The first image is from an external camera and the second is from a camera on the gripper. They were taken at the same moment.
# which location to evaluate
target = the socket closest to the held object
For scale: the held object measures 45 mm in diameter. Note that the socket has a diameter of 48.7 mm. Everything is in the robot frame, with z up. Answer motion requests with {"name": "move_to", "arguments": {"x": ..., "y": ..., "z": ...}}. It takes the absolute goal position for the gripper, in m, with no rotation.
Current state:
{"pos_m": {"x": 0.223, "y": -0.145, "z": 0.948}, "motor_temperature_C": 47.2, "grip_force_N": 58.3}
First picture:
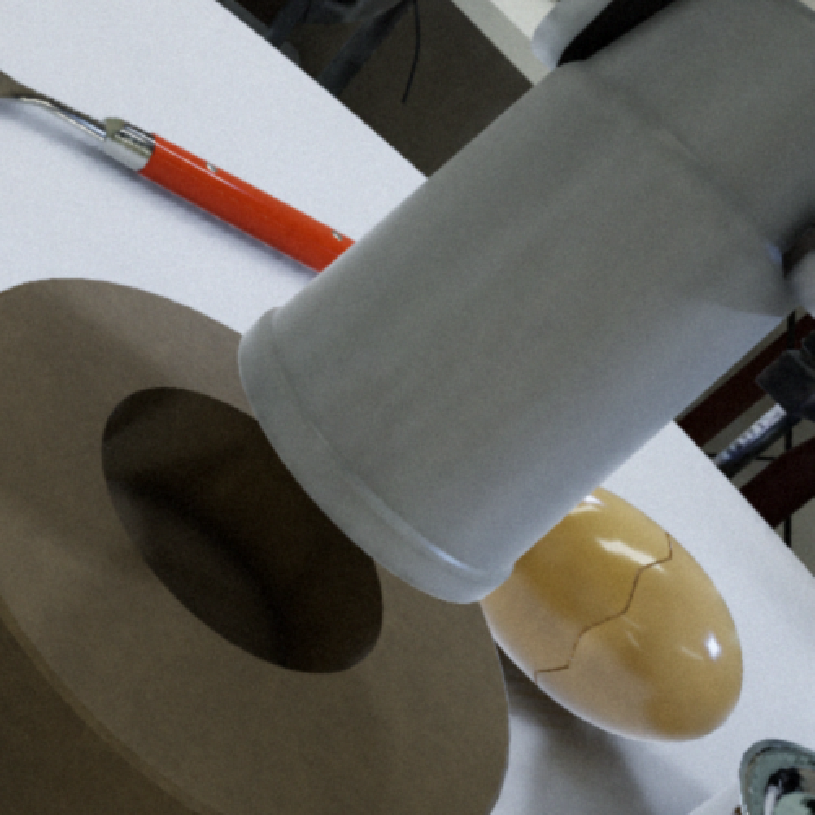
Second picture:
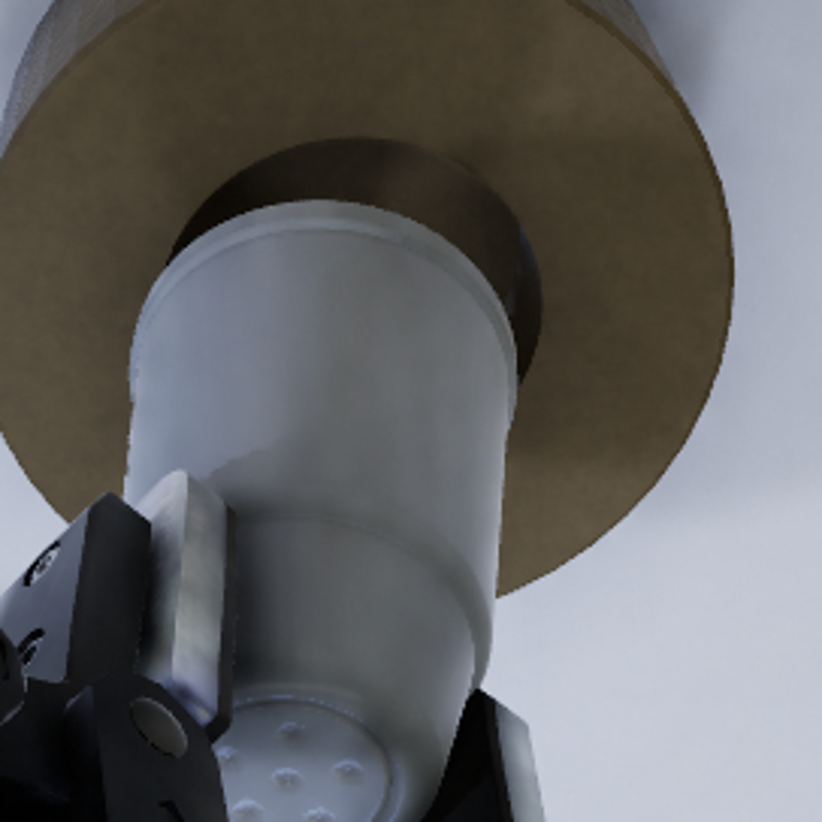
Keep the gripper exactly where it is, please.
{"name": "move_to", "arguments": {"x": 0.223, "y": -0.145, "z": 0.948}}
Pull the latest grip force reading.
58.3 N
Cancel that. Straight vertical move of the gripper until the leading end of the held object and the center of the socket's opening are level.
{"name": "move_to", "arguments": {"x": 0.223, "y": -0.145, "z": 0.928}}
